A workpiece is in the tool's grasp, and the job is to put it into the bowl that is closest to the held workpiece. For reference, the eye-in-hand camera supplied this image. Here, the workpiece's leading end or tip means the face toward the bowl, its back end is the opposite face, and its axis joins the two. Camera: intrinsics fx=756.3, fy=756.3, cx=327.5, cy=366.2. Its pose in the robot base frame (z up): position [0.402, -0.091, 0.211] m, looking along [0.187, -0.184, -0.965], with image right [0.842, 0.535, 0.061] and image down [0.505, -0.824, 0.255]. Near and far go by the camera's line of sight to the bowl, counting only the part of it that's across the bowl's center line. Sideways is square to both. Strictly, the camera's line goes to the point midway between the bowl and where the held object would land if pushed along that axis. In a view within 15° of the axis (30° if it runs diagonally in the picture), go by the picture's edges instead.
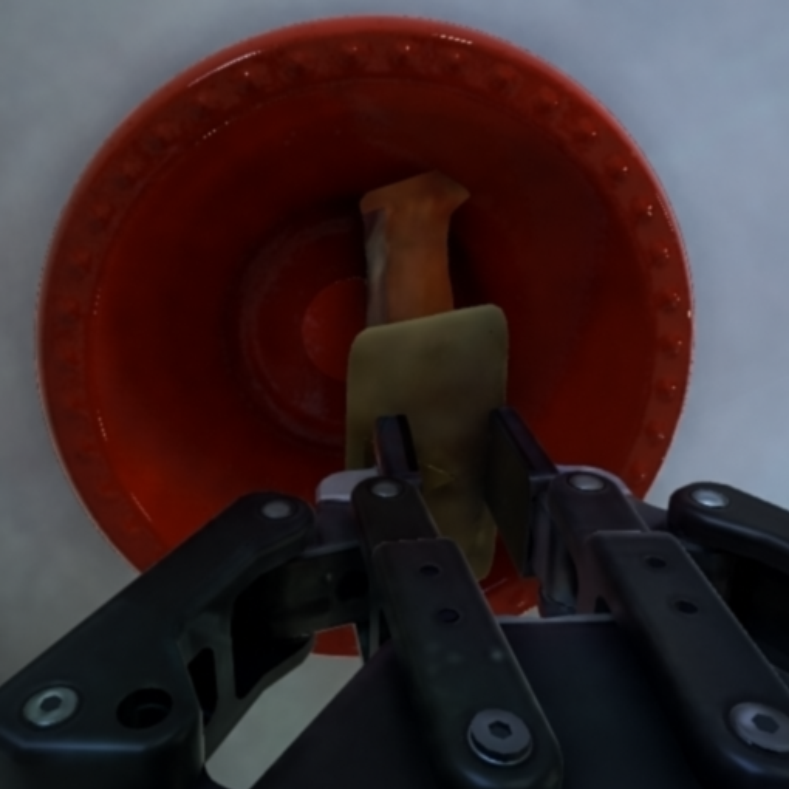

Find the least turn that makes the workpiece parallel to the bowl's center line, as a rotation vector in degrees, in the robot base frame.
[-3, -2, 0]
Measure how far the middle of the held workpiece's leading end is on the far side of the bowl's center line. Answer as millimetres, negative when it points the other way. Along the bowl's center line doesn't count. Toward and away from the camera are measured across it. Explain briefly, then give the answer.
Leading end at (423, 450), bowl at (374, 372)
Gap along the axis ≈ 3.4 mm
Pushed straight in, it lands at (420, 445)
Its miss has a component of 85.3 px away from the camera
Scale that way ≈ 4.16 px/mm
Offset = 85.3 / 4.16 = 20.5 mm
Answer: 20.5
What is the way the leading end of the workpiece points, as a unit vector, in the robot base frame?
[-0.04, 0.04, -1.00]
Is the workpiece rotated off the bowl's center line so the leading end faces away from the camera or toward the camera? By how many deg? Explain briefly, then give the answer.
If it were straight, the workpiece would be seen about 24° from end-on
It's seen about 27° from end-on
Its back end leans 27 - 24 = 3° away from the camera, so its leading end points toward the camera
Answer: Toward, 3°
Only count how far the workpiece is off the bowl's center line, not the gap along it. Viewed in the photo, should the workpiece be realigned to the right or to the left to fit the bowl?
Left
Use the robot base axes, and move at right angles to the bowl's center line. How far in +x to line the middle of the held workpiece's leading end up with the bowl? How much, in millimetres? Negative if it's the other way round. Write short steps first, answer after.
Move right ≈ -2.2 mm, along [0.52, 0.85, 0.00]
Move away from the camera ≈ -20.5 mm, along [0.85, -0.52, 0.00]
x: -2.2 × 0.52 + -20.5 × 0.85 = -18.6 mm
Answer: -18.6
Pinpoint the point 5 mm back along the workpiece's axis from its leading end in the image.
(427, 459)
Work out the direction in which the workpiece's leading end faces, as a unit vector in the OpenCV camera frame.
[-0.07, -0.31, 0.95]
